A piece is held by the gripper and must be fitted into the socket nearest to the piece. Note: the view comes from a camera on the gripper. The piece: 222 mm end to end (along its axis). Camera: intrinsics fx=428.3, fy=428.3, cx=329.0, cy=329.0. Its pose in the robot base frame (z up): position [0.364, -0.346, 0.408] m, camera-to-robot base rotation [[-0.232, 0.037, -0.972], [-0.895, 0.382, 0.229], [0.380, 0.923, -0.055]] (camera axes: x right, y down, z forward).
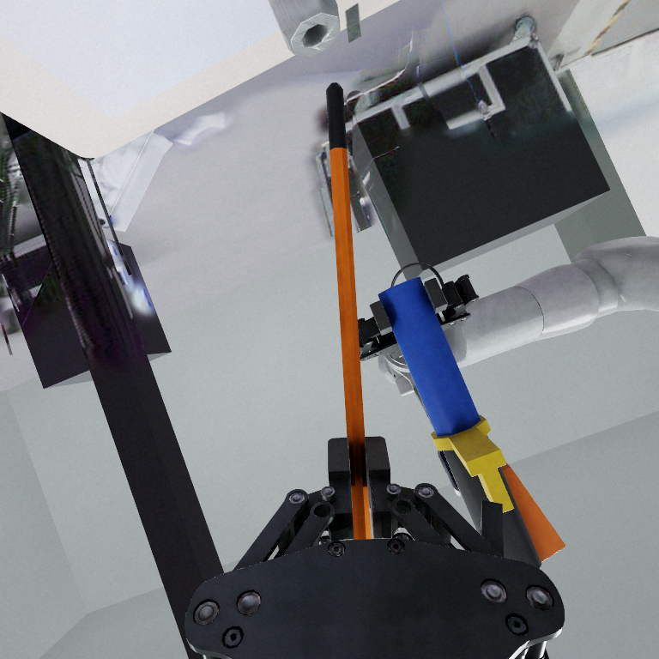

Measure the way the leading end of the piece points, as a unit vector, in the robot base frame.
[-0.07, -0.32, -0.95]
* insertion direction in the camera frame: [-0.38, -0.92, 0.06]
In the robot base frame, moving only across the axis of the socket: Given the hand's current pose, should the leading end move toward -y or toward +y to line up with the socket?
-y
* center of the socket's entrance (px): (315, 36)
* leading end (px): (334, 85)
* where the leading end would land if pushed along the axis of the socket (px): (313, 37)
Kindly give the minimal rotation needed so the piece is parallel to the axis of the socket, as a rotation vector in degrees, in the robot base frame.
[19, -4, 0]
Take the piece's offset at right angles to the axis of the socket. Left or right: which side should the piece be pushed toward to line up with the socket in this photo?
right
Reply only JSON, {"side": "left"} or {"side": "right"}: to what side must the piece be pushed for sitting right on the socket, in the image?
{"side": "right"}
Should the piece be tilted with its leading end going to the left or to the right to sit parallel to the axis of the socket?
left
